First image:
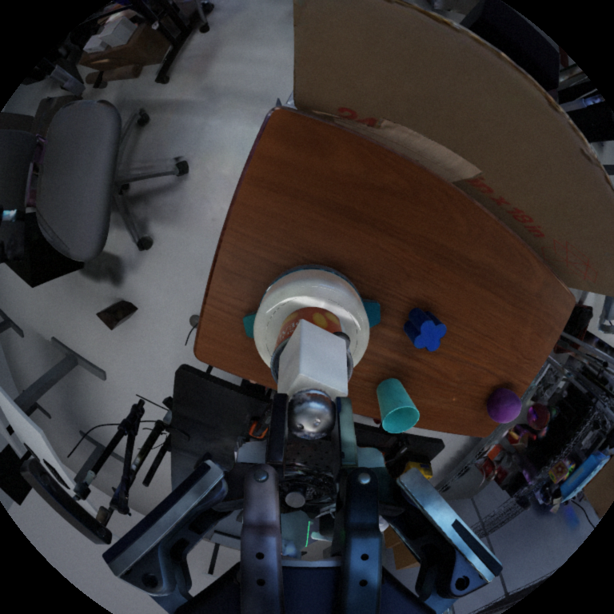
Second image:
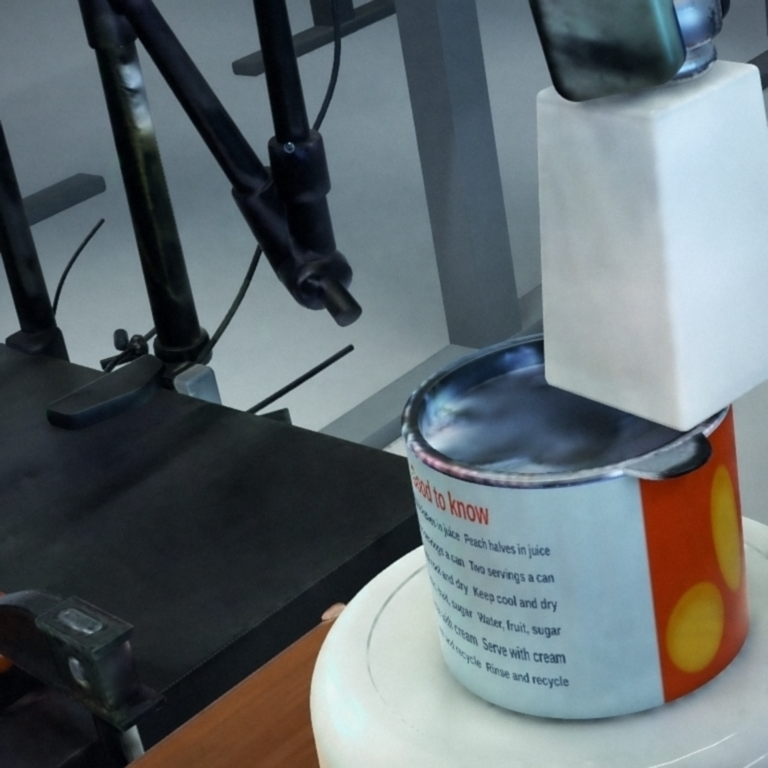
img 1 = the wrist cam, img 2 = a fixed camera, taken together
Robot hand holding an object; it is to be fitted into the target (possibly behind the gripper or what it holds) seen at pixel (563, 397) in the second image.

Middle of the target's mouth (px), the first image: (311, 369)
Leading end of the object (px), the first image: (312, 348)
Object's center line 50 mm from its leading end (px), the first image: (311, 392)
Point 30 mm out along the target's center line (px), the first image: (311, 394)
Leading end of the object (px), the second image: (673, 372)
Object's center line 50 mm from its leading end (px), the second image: (655, 120)
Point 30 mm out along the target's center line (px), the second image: (544, 256)
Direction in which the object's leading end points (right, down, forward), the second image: [0.14, 0.88, 0.44]
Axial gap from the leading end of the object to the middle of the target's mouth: 5.9 mm
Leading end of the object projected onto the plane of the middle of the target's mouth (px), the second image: (676, 400)
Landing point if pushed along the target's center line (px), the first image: (312, 344)

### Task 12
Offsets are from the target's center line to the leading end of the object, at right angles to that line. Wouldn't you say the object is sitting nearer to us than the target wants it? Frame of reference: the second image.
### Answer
Yes

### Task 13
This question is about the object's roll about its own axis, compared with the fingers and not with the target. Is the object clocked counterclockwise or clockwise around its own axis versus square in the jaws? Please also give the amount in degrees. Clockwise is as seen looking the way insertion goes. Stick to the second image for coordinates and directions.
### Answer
Clockwise, 24 degrees

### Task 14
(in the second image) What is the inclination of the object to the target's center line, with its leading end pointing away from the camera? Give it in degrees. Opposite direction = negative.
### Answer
1
